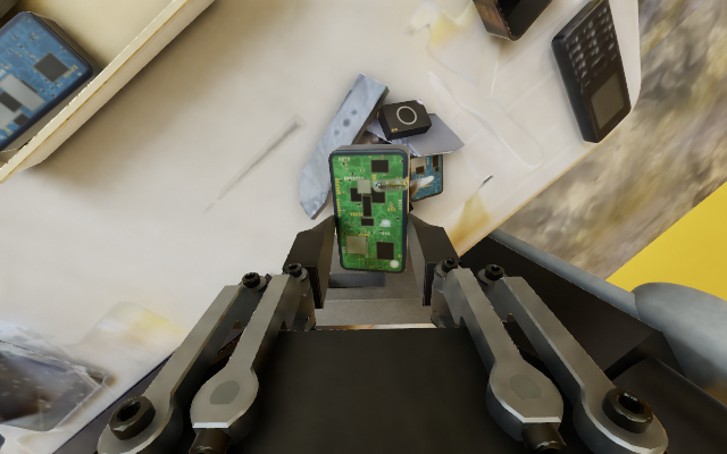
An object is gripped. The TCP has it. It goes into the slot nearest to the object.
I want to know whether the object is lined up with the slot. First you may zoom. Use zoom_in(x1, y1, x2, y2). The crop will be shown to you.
zoom_in(270, 120, 500, 350)
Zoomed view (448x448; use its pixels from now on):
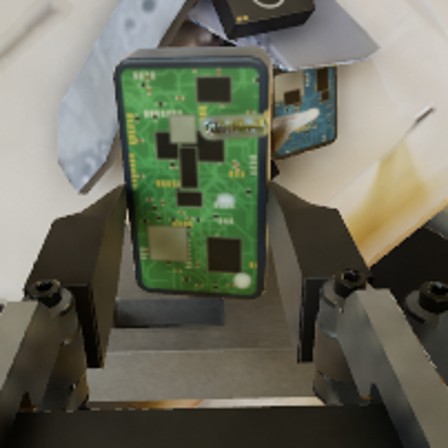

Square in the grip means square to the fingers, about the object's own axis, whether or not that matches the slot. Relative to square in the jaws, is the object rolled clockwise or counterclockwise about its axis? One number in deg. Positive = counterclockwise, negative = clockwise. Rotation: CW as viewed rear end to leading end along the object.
-10

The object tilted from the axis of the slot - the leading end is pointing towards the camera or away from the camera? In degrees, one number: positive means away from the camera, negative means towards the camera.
0

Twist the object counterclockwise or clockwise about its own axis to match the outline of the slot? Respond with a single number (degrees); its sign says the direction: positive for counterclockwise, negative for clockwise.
9

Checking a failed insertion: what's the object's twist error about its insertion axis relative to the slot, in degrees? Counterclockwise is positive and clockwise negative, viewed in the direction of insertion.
-9°

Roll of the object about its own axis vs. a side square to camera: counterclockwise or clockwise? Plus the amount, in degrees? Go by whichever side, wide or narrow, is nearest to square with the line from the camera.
Clockwise, 10°

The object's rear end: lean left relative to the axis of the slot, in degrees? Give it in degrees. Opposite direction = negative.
0

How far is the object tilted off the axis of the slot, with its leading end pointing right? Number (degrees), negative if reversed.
0

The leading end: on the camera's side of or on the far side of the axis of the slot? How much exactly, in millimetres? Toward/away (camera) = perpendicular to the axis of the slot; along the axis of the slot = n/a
Camera's side, 12.4 mm

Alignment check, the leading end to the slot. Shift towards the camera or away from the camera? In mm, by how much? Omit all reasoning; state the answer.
Away, 12.4 mm
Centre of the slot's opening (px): [166, 312]
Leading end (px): [202, 284]
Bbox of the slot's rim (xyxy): [104, 297, 225, 329]
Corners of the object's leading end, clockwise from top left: [151, 268], [262, 275], [259, 302], [140, 294]
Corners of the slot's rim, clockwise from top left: [111, 300], [223, 297], [225, 325], [104, 329]
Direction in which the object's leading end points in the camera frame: [0.05, 0.89, 0.45]
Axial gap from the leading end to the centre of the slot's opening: 19.7 mm
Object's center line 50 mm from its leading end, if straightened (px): [195, 134]
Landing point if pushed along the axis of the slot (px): [204, 333]
